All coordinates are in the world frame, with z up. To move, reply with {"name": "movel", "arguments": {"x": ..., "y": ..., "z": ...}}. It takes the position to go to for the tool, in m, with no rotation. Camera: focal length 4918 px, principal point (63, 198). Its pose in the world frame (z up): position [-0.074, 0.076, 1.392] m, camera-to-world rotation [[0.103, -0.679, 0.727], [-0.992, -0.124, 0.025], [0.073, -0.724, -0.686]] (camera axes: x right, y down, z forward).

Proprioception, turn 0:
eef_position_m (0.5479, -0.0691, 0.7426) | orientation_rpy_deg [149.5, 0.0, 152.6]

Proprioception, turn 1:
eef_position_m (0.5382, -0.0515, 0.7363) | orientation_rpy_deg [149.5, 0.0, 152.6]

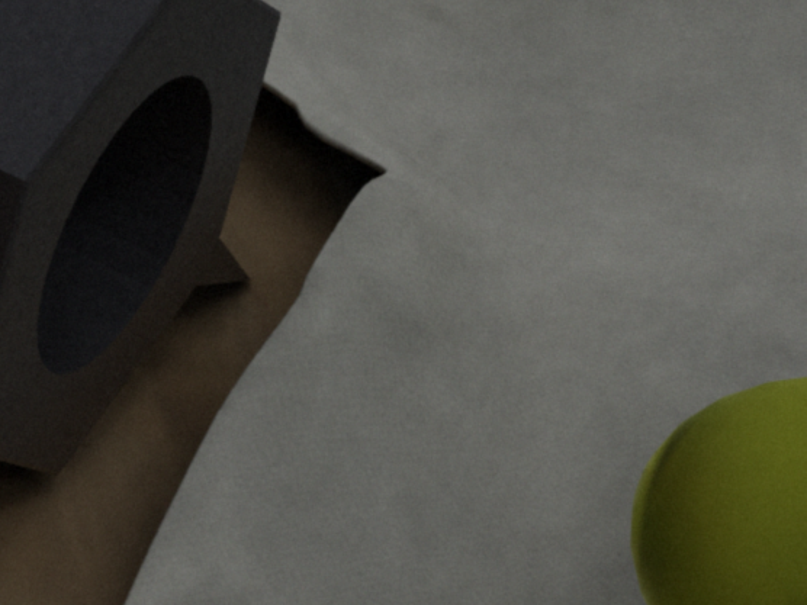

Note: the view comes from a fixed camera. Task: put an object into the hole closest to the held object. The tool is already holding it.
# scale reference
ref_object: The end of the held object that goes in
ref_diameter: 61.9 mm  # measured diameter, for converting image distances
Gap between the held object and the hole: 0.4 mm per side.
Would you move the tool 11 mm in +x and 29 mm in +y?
{"name": "movel", "arguments": {"x": 0.5492, "y": -0.0225, "z": 0.7363}}
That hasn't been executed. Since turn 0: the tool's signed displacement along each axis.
(-0.0097, 0.0176, -0.0063)
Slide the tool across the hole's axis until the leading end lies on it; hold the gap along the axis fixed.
{"name": "movel", "arguments": {"x": 0.5382, "y": -0.0515, "z": 0.7364}}
